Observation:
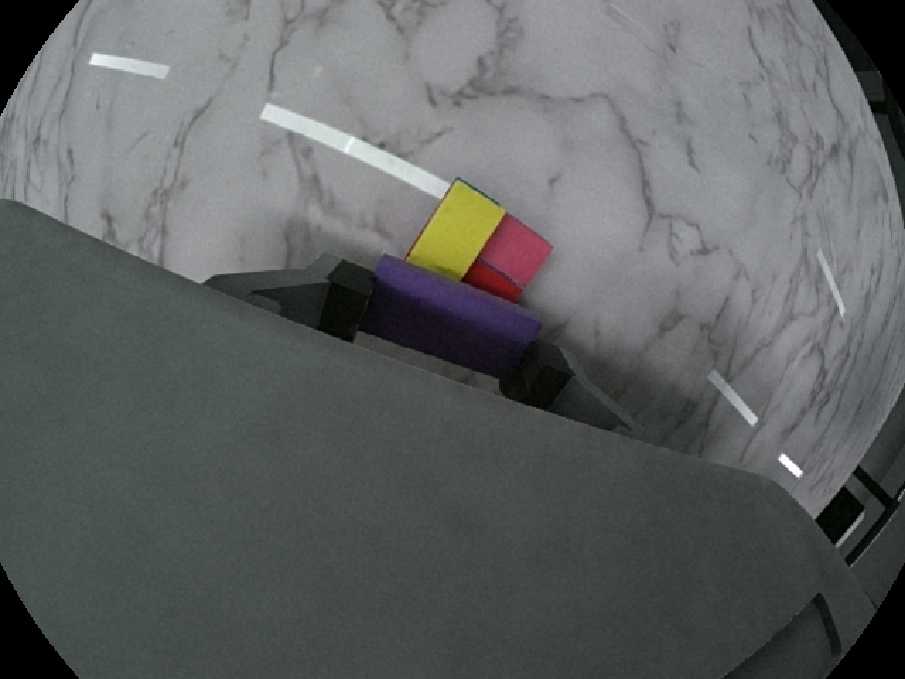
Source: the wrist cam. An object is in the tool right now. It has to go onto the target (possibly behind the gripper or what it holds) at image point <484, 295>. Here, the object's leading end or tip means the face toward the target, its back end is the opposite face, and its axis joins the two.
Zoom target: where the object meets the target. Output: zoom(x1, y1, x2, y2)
zoom(330, 140, 620, 430)
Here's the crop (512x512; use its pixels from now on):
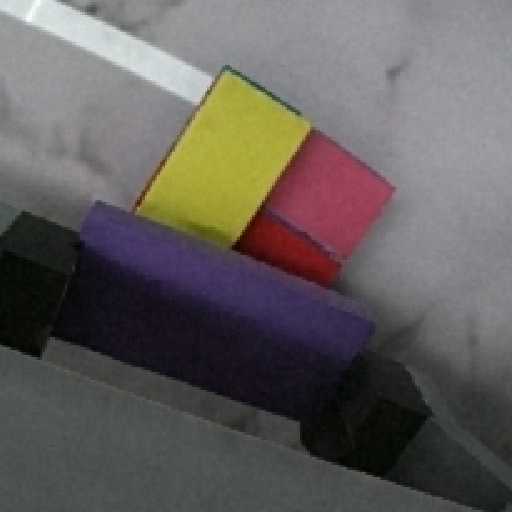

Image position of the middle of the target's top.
(273, 274)

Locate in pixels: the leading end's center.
(210, 308)

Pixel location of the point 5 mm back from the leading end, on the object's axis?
(211, 324)

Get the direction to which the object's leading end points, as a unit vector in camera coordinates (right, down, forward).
[-0.04, -0.50, 0.86]

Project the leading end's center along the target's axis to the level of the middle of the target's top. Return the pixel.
(205, 254)

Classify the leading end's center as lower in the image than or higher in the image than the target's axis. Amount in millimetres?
Higher, 4.4 mm

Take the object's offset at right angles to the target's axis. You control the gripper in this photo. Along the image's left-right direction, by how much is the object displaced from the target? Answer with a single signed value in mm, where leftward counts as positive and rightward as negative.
+14.0 mm

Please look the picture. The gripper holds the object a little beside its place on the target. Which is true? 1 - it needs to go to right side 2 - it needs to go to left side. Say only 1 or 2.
1

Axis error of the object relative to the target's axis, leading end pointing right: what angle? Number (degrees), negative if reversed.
0

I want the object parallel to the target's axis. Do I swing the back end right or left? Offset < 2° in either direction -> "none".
none

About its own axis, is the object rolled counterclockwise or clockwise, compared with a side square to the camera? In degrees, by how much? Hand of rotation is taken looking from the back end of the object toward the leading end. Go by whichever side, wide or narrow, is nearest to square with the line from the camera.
Clockwise, 27°

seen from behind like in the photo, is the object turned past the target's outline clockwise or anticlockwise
anticlockwise

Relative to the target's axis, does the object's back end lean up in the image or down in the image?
Down

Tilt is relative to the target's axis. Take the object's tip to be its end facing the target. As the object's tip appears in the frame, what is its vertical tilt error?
Tip tilted up
